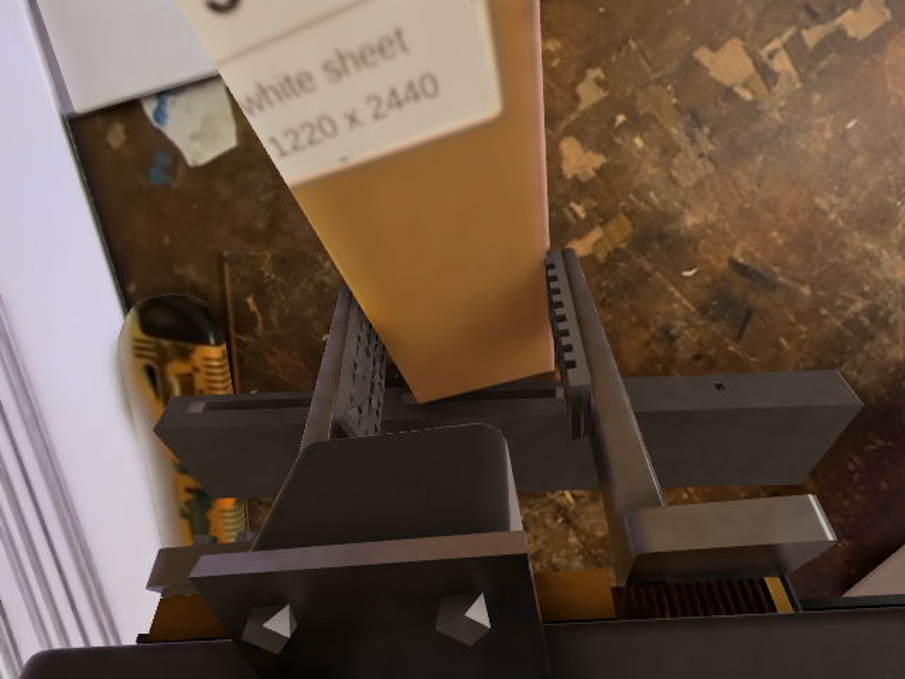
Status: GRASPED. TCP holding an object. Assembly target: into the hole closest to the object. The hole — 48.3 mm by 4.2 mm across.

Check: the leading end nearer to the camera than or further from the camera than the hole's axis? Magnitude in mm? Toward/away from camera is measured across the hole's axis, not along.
0.0 mm

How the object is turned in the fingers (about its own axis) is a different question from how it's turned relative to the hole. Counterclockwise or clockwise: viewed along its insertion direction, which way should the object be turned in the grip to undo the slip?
It should be turned clockwise in the grip.

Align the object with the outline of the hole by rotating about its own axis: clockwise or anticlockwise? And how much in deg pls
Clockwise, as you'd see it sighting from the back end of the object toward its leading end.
clockwise, 9°

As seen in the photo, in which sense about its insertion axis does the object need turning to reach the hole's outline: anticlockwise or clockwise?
clockwise

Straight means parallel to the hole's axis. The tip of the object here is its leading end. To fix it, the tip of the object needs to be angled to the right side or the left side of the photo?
It needs to be angled to the left side.

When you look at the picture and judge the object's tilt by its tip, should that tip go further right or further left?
The tip should go further left.

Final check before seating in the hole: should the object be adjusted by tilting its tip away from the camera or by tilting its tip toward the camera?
It should be adjusted by tilting its tip 13° toward the camera.

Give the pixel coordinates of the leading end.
[485, 384]

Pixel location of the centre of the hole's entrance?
[486, 395]

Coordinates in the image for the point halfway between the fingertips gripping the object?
[461, 299]

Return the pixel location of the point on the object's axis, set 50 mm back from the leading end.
[457, 291]

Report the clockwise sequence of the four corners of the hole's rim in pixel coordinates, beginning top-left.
[418, 393], [555, 388], [557, 397], [417, 403]

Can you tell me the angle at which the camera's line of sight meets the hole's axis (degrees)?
40°

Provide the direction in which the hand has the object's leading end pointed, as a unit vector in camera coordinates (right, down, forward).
[0.20, 0.55, 0.81]

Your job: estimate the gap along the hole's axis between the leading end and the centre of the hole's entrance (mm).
6.0 mm

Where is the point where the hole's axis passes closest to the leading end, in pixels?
[485, 384]

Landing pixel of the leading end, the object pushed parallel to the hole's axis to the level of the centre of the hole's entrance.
[486, 395]
